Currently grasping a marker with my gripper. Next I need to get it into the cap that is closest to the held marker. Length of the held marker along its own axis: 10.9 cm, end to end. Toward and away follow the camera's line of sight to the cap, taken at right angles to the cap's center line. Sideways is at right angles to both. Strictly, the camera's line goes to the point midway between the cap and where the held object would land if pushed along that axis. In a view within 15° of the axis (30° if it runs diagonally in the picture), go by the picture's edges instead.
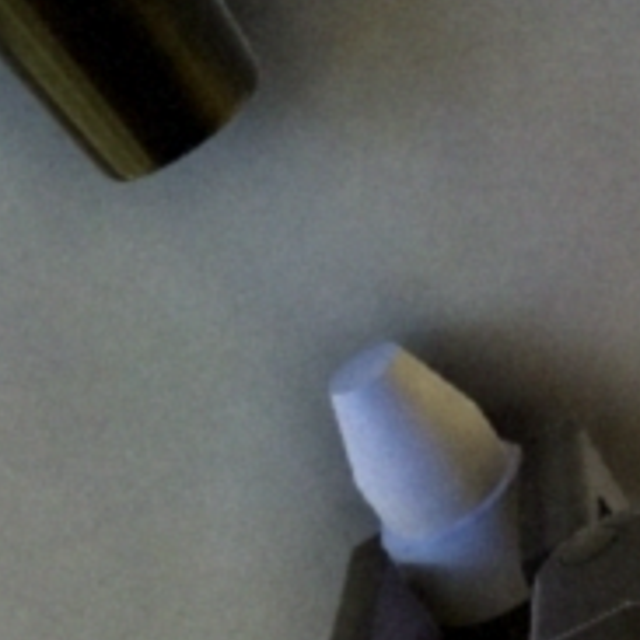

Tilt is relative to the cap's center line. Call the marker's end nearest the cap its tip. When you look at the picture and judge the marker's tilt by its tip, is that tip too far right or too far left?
The tip is too far right.
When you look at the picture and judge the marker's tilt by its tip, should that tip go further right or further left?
The tip should go further left.
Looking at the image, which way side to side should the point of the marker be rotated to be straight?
Left
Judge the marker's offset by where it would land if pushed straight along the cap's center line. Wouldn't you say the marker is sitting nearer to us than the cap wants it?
No
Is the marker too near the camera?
No
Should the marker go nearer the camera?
Yes
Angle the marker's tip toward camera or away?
toward
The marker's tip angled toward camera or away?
away
